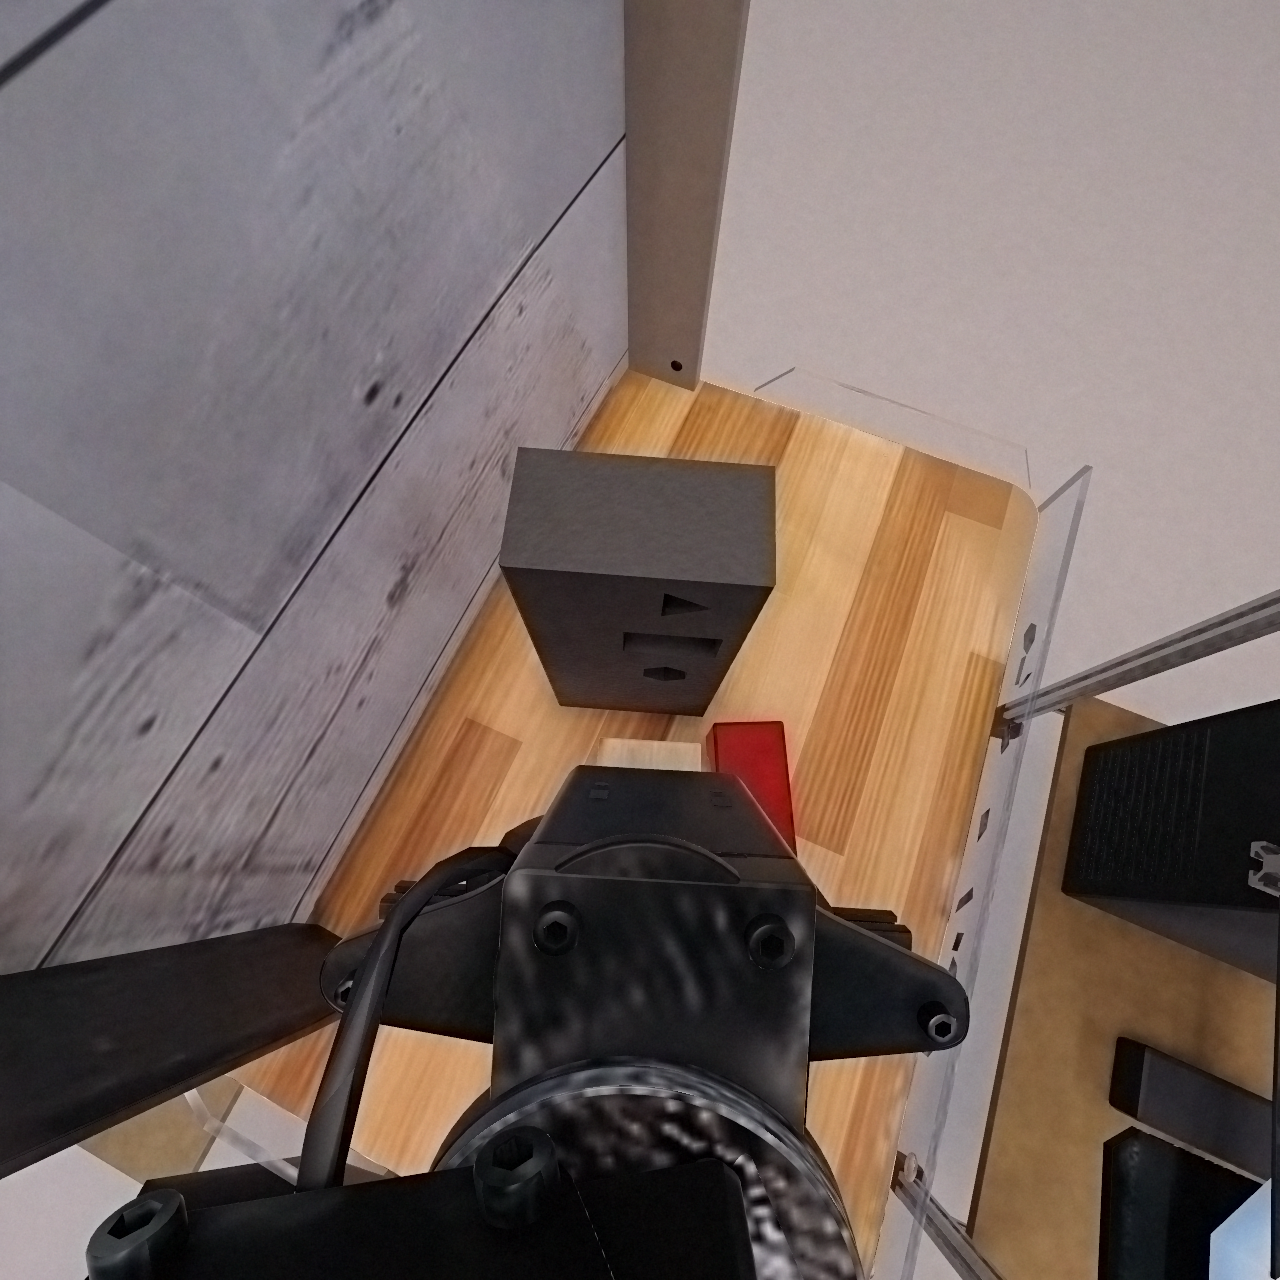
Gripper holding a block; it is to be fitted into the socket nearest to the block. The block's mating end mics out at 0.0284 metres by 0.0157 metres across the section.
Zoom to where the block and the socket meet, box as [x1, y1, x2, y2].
[530, 580, 760, 810]
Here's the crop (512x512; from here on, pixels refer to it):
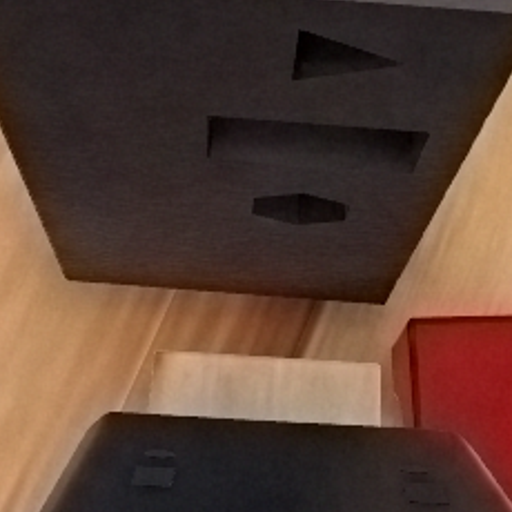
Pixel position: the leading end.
(264, 378)
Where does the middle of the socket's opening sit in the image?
(313, 146)
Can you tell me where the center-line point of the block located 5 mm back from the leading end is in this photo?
(262, 414)
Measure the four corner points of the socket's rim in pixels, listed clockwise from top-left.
(206, 115), (430, 132), (412, 174), (207, 158)
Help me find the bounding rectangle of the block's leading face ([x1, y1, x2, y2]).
[154, 343, 380, 411]
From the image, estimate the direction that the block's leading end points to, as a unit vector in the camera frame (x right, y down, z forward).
[0.06, -0.80, 0.60]
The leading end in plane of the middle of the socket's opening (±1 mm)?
No
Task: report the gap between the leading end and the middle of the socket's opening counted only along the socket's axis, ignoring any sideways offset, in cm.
3.5 cm
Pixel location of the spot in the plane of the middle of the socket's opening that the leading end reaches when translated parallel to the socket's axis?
(282, 123)
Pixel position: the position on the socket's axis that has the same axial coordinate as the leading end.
(299, 392)
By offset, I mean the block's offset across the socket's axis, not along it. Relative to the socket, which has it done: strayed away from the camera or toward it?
toward
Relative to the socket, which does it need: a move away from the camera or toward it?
away
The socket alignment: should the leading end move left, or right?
Right
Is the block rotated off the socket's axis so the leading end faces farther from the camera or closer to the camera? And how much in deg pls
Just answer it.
Farther, 17°
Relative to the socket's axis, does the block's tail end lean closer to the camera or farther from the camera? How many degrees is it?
Closer, 17°
